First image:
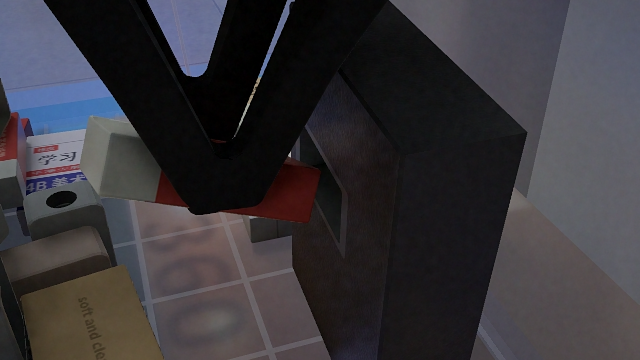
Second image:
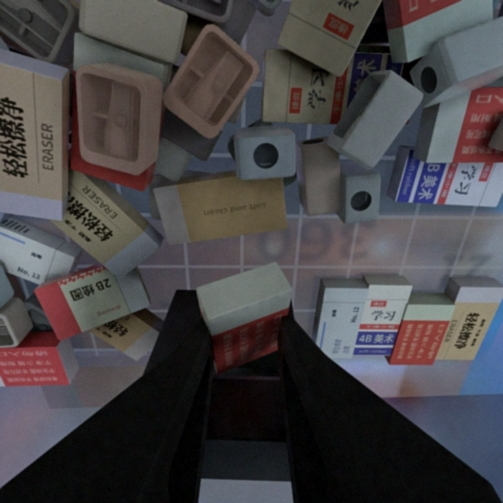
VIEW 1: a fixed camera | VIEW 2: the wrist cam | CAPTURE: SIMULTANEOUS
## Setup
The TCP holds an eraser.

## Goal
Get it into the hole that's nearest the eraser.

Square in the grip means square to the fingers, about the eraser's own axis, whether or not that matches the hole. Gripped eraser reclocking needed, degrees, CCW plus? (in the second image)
-22°
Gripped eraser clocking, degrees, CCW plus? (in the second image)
+22°
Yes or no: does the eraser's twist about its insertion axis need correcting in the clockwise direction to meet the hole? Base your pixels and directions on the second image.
Yes
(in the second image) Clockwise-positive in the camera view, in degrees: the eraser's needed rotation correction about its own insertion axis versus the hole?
24°
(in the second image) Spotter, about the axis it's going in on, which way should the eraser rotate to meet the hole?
Clockwise
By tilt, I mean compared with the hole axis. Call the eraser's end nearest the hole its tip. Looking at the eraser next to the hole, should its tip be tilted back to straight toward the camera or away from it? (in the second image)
Its tip should be tilted back toward the camera.
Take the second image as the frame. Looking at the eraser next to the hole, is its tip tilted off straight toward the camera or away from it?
Its tip is tilted off away from the camera.
